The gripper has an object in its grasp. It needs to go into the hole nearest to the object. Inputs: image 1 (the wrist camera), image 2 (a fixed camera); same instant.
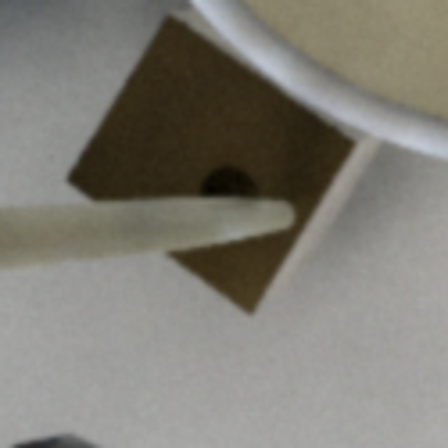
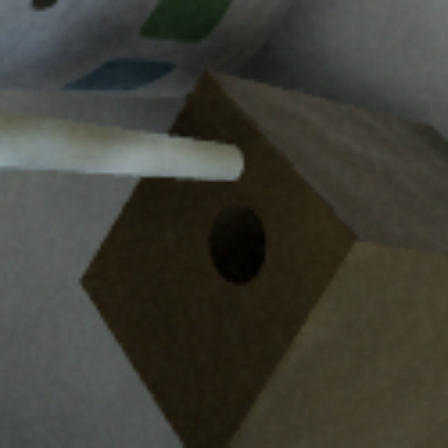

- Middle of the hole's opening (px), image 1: [228, 196]
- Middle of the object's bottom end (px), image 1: [282, 214]
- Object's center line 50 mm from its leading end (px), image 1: [176, 223]
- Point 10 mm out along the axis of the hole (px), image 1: [213, 205]
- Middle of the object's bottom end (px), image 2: [234, 163]
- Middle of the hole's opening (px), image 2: [237, 243]
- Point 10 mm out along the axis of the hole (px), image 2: [168, 233]
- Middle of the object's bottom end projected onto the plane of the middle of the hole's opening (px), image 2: [256, 167]
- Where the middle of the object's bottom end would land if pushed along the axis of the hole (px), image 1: [287, 211]

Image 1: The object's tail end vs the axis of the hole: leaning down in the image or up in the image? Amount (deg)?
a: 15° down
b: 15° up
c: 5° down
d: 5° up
d

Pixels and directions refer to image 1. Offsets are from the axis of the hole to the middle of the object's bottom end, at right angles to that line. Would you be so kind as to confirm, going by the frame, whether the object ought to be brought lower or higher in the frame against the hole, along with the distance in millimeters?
Higher, 2 mm

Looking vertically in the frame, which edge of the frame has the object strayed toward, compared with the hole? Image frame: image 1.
The bottom edge

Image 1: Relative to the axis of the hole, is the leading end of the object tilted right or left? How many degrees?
Right, 3°

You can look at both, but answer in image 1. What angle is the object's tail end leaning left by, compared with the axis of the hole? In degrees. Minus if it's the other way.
3
